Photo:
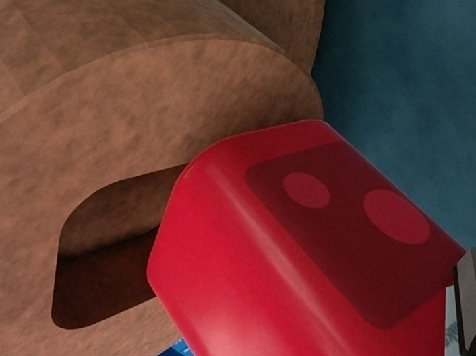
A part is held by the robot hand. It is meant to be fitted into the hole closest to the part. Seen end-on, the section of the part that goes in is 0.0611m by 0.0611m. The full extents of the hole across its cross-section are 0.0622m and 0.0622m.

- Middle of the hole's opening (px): (153, 242)
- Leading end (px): (237, 195)
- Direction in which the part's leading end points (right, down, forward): [-0.62, -0.58, 0.53]
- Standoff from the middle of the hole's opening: 10.4 mm

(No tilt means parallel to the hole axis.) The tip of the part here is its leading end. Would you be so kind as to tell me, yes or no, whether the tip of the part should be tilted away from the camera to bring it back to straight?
Yes

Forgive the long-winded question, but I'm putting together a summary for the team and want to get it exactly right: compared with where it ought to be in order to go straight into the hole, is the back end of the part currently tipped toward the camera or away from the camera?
Away

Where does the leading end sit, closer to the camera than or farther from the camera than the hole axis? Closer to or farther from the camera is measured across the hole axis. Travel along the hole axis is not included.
Closer

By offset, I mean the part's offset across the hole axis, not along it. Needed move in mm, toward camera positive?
-5.5 mm

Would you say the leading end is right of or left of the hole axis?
Right

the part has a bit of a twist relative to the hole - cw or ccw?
cw
